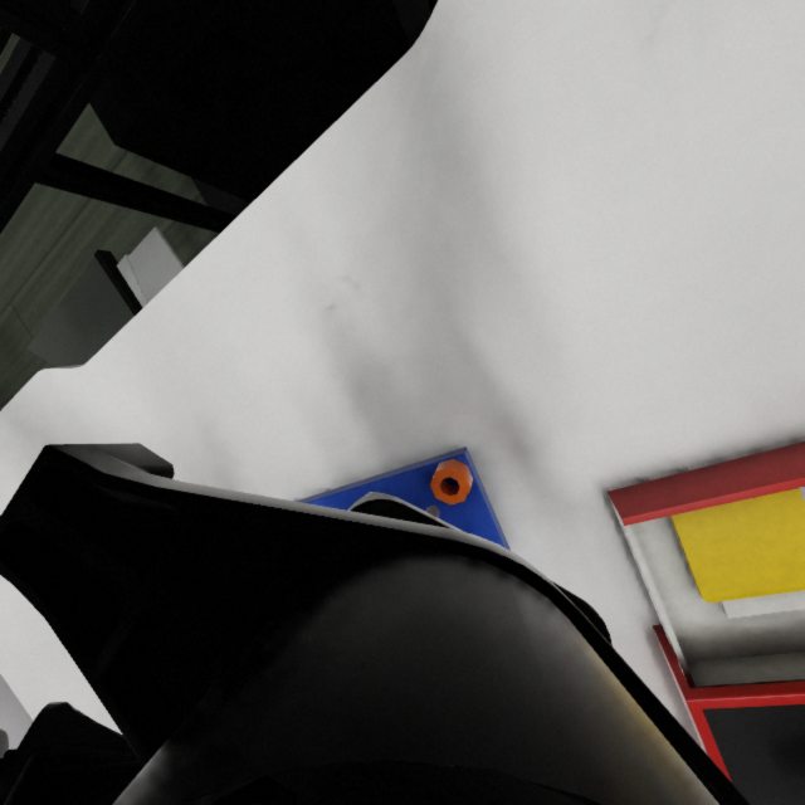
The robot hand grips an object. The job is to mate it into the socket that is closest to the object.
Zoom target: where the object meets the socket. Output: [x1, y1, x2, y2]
[350, 440, 480, 570]
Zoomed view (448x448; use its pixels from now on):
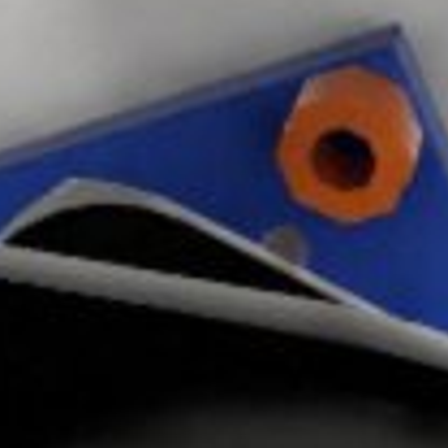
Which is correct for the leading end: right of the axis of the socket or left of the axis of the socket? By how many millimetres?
Left, 3.6 mm
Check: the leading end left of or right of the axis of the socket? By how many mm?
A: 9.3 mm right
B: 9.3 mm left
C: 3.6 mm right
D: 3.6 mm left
D
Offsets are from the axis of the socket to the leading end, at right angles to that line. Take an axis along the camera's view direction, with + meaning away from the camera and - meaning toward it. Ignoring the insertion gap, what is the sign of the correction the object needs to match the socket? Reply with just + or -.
-
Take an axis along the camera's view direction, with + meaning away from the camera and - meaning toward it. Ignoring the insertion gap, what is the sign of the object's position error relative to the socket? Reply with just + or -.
+
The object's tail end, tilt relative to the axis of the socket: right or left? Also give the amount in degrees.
Can't tell exactly from this view: somewhere between 20° left and 8° right. I'd look again from closer, or from another side.
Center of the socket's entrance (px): (342, 160)
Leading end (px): (288, 234)
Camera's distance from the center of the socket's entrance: 19.4 cm
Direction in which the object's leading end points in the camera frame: [0.24, -0.24, 0.94]
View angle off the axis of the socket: 28°
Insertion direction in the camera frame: [0.29, -0.23, 0.93]
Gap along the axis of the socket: 10.8 mm
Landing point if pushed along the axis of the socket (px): (302, 199)
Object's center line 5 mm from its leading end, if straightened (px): (281, 252)
